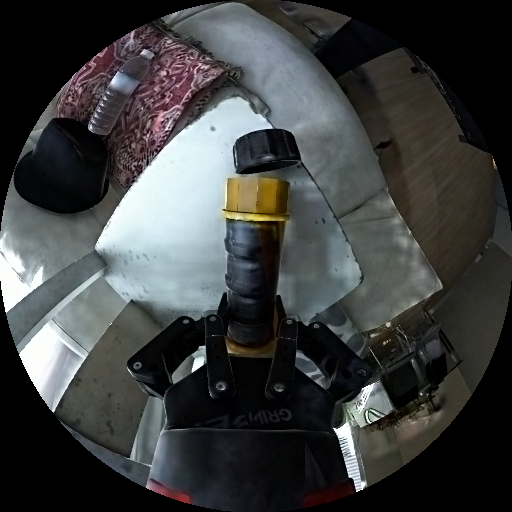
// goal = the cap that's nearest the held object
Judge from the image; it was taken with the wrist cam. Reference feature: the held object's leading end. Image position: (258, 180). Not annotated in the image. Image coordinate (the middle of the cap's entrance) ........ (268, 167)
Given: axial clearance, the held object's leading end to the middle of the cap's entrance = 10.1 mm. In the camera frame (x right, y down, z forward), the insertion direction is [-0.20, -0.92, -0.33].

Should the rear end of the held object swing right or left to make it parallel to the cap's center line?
right
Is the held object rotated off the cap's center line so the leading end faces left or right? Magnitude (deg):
14° right
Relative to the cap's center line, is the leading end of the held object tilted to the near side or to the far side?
far side
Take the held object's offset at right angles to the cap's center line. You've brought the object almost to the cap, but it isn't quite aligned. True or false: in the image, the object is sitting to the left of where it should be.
True
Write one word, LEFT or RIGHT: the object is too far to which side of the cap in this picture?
LEFT
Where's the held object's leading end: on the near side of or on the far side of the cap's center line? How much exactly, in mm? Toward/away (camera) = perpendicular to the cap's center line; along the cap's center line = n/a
Unclear from this view: somewhere between 22.0 mm to the near side and 2.0 mm to the far side. I'd look again from closer, or from another side.
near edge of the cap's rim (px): (269, 162)
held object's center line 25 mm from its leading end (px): (256, 214)
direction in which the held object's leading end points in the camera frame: [0.06, -0.94, -0.33]
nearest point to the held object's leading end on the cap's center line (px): (271, 179)
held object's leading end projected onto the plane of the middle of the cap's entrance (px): (255, 167)
